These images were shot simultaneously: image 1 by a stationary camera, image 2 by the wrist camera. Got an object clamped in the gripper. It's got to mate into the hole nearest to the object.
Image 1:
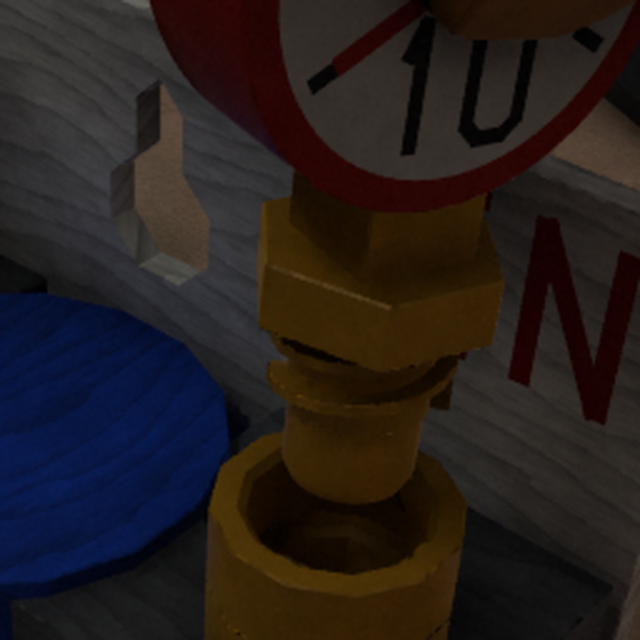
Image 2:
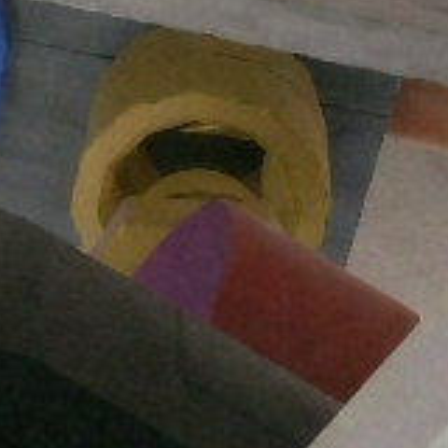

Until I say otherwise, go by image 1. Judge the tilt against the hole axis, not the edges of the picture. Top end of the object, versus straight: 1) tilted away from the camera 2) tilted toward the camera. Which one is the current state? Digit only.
1

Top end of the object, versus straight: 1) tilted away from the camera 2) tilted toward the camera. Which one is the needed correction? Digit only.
2

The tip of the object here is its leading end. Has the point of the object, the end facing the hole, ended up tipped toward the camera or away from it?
Toward the camera

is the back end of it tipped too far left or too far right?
right

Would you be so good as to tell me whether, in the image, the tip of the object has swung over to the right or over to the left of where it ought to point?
It has swung 2° over to the left.
